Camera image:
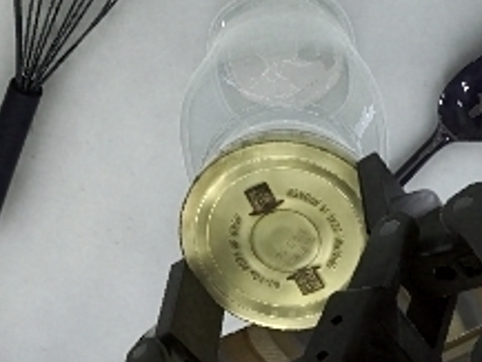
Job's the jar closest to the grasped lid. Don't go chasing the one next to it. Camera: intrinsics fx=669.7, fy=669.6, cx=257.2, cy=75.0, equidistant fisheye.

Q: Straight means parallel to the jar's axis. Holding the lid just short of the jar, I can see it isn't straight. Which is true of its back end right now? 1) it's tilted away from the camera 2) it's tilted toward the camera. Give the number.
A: 2
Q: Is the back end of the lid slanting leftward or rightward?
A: It slants leftward.
